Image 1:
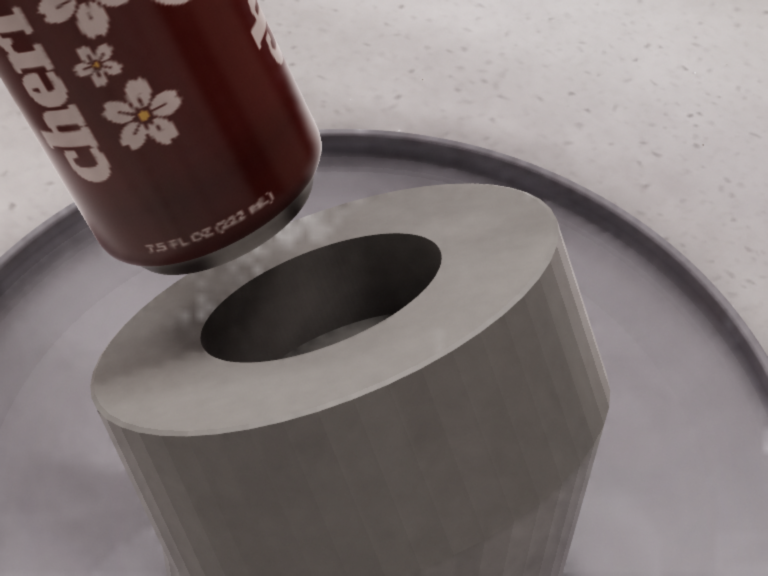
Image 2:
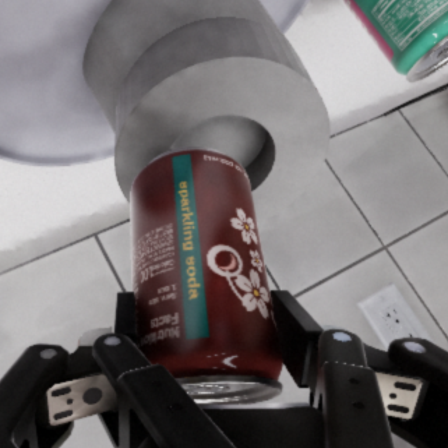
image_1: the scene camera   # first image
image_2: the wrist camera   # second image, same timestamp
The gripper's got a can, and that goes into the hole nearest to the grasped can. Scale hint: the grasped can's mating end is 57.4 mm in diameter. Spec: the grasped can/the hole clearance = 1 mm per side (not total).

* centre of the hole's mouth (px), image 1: [320, 294]
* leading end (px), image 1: [224, 214]
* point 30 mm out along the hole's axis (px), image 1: [274, 179]
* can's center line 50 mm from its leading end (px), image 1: [127, 34]
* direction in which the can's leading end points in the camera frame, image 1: [0.37, 0.76, 0.53]
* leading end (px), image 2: [187, 178]
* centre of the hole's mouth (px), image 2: [219, 164]
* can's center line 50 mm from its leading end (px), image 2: [196, 268]
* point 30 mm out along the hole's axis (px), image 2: [227, 202]
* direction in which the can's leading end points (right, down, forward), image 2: [-0.02, -0.89, 0.46]
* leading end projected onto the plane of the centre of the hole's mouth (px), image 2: [184, 152]
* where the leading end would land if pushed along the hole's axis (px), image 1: [256, 292]
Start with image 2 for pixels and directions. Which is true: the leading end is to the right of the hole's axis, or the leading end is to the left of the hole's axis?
left
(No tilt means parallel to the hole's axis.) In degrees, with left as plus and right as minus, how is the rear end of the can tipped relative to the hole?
+3°
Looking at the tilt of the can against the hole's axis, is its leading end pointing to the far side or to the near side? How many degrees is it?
near side, 10 deg
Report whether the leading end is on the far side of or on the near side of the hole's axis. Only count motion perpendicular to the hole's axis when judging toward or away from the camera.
near side
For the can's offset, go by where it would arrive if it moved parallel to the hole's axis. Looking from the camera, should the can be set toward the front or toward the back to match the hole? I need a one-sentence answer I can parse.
It should be set toward the back.
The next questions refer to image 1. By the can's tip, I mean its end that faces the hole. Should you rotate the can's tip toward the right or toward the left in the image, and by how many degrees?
Toward the left, 5°
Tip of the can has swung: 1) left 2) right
2
